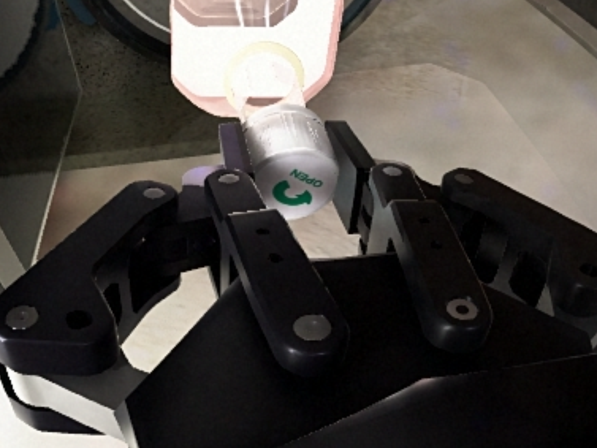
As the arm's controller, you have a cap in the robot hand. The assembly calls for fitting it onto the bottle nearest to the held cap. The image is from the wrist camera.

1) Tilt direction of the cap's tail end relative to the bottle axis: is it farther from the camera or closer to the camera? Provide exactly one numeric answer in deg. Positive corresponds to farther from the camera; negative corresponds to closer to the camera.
0
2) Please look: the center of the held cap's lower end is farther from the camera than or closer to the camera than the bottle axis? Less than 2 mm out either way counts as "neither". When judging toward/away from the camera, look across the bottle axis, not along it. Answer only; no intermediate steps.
Farther
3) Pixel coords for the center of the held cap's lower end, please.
[279, 141]
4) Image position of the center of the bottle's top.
[272, 111]
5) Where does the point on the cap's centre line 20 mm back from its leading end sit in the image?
[289, 180]
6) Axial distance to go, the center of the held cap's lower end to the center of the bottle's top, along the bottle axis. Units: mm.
12 mm
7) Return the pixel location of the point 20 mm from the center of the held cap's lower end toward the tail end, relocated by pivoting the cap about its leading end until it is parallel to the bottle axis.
[288, 181]
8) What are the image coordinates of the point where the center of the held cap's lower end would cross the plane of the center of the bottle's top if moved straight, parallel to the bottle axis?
[275, 120]
